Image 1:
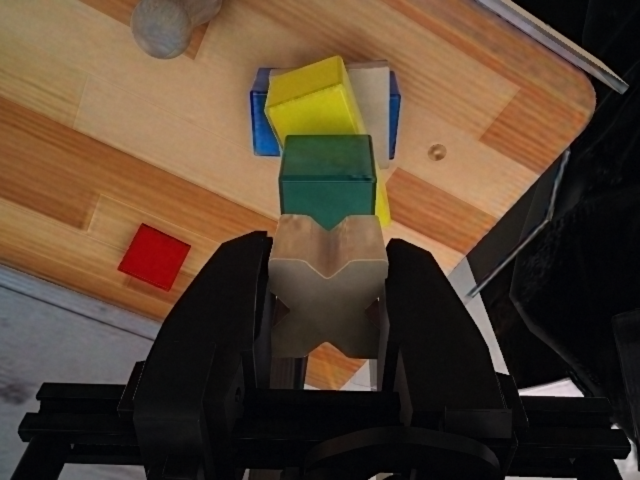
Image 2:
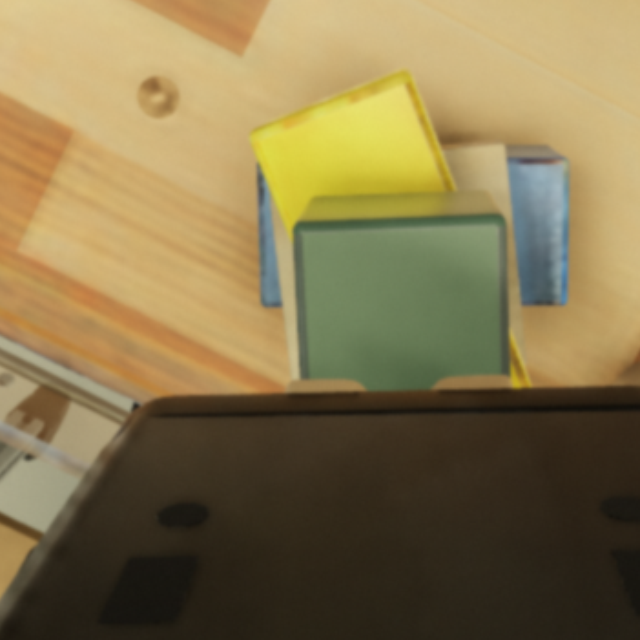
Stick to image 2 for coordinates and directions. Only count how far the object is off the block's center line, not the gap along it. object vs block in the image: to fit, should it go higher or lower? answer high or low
high
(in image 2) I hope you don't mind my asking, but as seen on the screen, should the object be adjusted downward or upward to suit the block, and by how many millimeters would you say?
Upward, 9.7 mm
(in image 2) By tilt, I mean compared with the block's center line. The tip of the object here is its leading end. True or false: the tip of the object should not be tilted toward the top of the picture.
True
